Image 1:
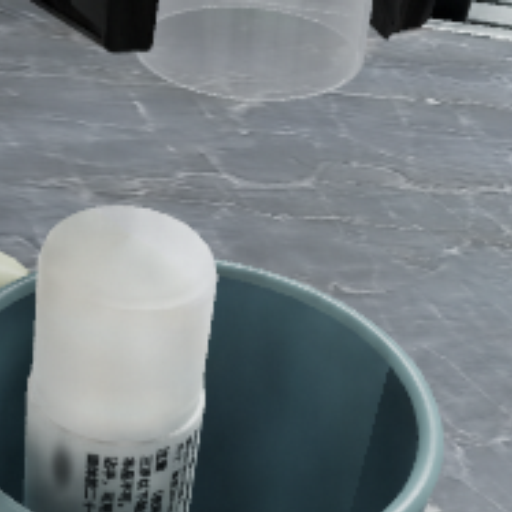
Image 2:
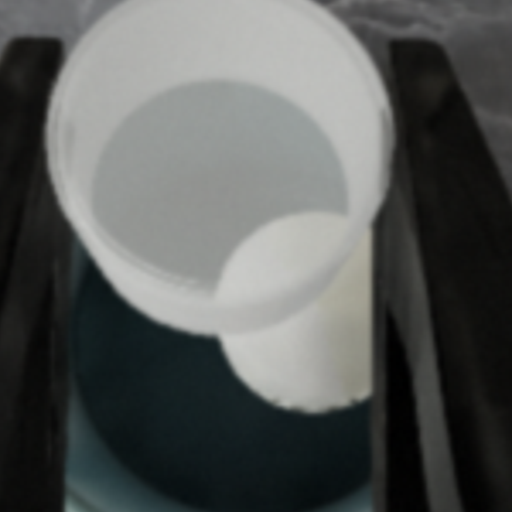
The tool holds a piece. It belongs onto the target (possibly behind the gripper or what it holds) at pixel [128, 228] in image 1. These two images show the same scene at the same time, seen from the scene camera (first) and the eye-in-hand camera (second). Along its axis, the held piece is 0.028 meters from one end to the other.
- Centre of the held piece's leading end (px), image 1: [248, 49]
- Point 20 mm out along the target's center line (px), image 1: [142, 79]
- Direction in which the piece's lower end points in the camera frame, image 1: [-0.05, 0.75, 0.66]
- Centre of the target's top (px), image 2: [314, 317]
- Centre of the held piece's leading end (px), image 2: [219, 201]
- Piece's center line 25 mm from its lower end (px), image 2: [220, 139]
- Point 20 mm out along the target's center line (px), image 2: [316, 300]
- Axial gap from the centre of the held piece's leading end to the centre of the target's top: 27.0 mm
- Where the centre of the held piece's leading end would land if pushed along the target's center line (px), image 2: [235, 242]
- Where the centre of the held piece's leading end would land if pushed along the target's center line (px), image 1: [217, 258]
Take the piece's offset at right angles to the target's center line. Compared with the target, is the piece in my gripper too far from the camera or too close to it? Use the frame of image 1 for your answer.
It's too close to the camera.
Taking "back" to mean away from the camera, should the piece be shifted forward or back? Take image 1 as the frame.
back
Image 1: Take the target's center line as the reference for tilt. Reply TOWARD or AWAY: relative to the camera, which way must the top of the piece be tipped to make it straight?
AWAY
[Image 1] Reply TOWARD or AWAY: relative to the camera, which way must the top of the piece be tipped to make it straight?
AWAY
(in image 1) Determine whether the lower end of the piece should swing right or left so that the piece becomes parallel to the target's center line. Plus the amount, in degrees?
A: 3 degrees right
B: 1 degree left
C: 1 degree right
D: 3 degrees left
D
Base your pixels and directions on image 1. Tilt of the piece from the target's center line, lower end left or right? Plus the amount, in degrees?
Right, 3 degrees
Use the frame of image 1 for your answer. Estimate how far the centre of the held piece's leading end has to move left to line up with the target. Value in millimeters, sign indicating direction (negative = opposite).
11.6
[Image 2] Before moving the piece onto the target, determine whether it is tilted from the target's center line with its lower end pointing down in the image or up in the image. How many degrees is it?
0 degrees
